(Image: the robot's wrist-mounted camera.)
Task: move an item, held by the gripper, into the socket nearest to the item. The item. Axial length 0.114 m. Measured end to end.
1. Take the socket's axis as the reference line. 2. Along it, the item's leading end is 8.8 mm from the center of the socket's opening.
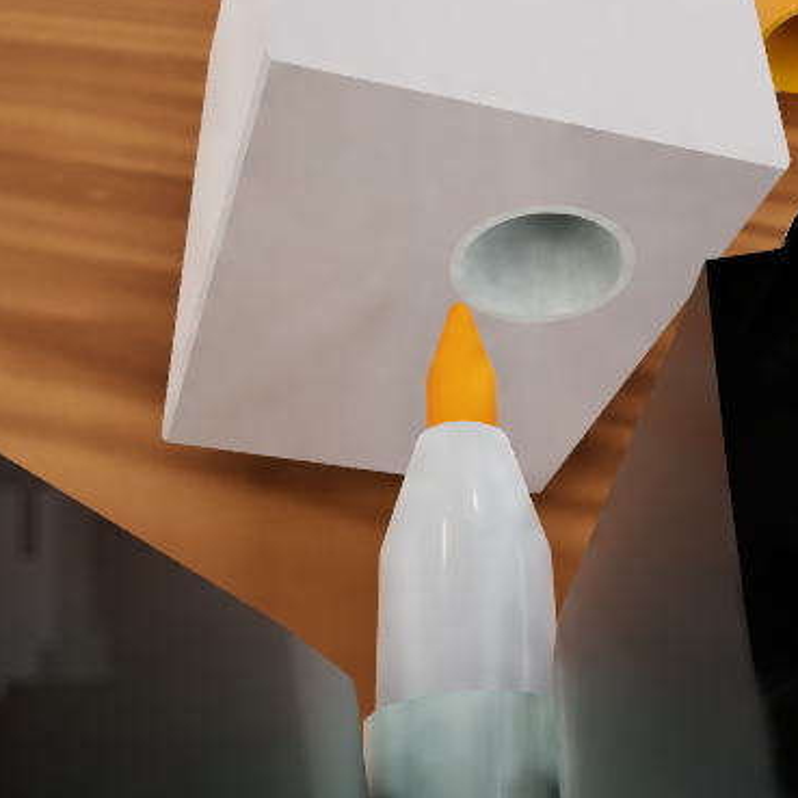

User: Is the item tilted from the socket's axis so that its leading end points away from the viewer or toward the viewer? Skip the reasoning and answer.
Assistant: Toward

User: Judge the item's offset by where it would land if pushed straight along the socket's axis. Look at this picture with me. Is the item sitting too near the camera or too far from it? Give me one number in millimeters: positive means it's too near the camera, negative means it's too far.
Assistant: +8 mm

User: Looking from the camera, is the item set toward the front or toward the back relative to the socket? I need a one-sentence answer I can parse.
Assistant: It is set toward the front.

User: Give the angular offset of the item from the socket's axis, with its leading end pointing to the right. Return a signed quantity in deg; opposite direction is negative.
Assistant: 1

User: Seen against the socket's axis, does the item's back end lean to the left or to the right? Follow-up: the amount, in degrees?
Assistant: 1° left
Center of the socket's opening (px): (541, 267)
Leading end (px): (459, 301)
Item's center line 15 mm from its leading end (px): (463, 529)
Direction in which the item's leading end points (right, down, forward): [-0.01, -0.89, 0.45]
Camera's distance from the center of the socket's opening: 9.6 cm
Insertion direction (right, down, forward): [-0.02, -0.81, 0.59]
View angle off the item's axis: 63°
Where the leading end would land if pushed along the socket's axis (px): (456, 197)
